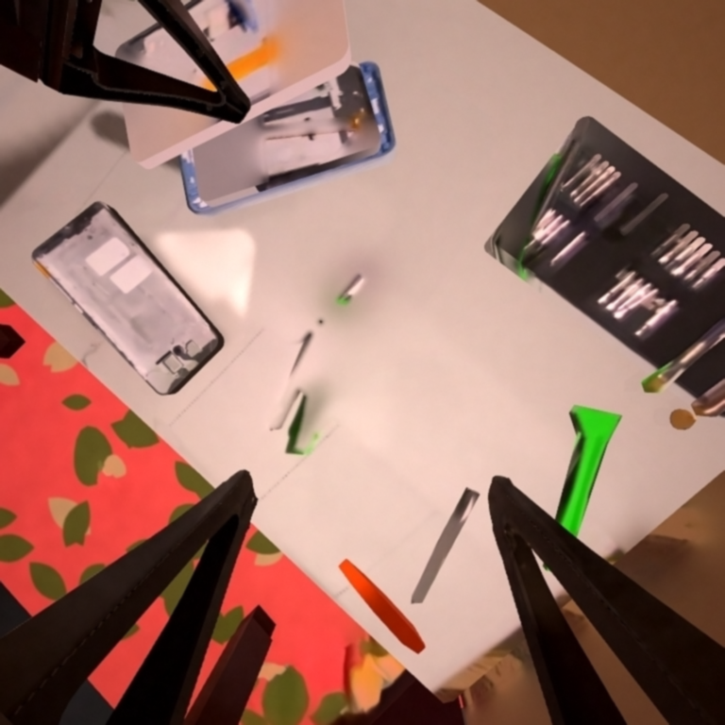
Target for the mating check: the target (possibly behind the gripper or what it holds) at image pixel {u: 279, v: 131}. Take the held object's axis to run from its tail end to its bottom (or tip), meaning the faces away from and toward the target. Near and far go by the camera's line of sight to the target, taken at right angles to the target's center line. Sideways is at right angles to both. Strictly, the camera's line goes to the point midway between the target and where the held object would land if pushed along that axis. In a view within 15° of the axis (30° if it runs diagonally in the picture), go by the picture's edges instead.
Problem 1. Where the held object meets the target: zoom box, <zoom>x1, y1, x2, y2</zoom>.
<zoom>60, 0, 480, 420</zoom>
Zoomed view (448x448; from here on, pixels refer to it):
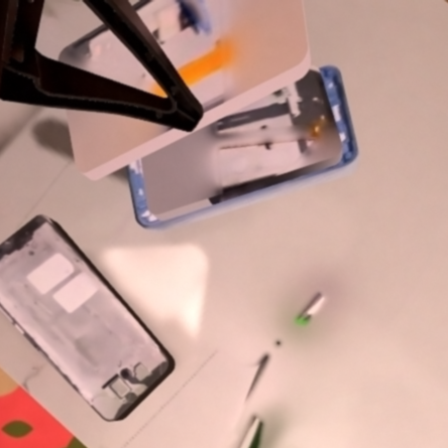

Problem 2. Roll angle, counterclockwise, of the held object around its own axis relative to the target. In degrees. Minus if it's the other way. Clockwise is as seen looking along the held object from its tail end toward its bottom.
0

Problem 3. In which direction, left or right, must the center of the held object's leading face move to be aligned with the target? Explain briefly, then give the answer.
Bottom at (180,67), target at (234,140)
Gap along the axis ≈ 41.7 mm
Pushed straight on, it lands at (216,138)
Its miss has a component of 15.6 px left
Scale that way ≈ 1.39 px/mm
Offset = 15.6 / 1.39 = 11.2 mm
Answer: right

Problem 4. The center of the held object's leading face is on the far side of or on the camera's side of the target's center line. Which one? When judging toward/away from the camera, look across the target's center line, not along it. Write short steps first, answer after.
Bottom at (180,67), target at (234,140)
Gap along the axis ≈ 41.7 mm
Pushed straight on, it lands at (216,138)
Its miss has a component of 10.1 px away from the camera
Scale that way ≈ 1.3 px/mm
Offset = 10.1 / 1.3 = 7.8 mm
Answer: far side

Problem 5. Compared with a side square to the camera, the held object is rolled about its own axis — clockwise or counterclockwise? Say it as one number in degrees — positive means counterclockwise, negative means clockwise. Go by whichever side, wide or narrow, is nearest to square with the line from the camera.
-18

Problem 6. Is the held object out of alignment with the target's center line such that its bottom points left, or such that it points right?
right

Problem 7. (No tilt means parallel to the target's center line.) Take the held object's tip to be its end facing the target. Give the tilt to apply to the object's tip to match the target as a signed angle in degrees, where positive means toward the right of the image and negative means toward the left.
-8°
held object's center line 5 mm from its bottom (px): (174,56)
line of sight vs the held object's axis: 59°
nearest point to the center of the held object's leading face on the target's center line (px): (203,68)
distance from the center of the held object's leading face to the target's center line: 13.6 mm
